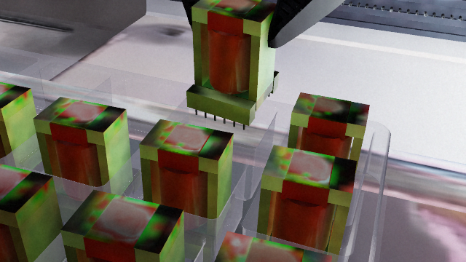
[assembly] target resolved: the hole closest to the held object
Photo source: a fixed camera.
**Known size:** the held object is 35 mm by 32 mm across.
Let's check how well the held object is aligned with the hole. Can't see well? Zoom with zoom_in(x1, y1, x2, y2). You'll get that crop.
zoom_in(120, 0, 370, 250)
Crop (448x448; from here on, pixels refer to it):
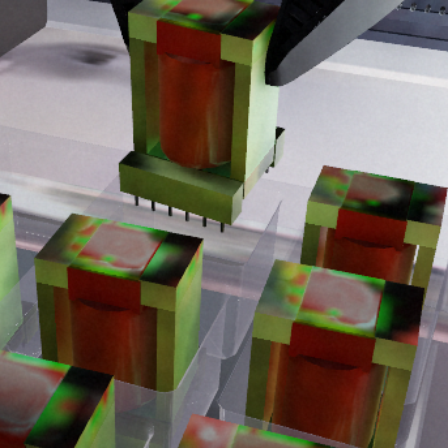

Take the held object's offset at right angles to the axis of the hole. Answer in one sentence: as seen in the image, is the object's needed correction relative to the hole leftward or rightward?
Its needed correction is leftward.

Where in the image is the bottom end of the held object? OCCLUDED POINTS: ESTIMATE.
x=203, y=188

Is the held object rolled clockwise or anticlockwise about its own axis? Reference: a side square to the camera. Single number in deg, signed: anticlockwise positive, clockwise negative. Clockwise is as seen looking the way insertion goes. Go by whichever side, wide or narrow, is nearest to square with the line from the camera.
-25.0

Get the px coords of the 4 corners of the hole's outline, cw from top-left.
x=155, y=166, x=285, y=193, x=244, y=268, x=96, y=234

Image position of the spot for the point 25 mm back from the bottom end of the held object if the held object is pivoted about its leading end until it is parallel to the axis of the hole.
x=207, y=104

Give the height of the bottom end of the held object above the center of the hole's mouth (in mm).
5.6

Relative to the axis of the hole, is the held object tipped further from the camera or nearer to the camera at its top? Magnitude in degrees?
6.4° nearer

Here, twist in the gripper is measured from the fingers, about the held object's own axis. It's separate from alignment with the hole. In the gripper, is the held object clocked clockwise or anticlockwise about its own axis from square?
clockwise

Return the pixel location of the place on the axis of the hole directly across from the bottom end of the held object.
x=196, y=195

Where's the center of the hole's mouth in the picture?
x=195, y=212

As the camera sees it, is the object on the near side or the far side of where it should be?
the far side

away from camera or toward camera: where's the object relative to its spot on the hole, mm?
away from camera, 4.1 mm

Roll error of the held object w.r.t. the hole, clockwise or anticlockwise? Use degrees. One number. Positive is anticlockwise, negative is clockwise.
-6.2

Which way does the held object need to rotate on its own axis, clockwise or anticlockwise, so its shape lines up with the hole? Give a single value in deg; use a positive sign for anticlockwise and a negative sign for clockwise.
6.2

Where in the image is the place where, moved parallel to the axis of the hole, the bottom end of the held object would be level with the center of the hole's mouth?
x=203, y=205

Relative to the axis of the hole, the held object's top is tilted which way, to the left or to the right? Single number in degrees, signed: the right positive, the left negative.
-1.1

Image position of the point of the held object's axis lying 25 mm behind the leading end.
x=205, y=109
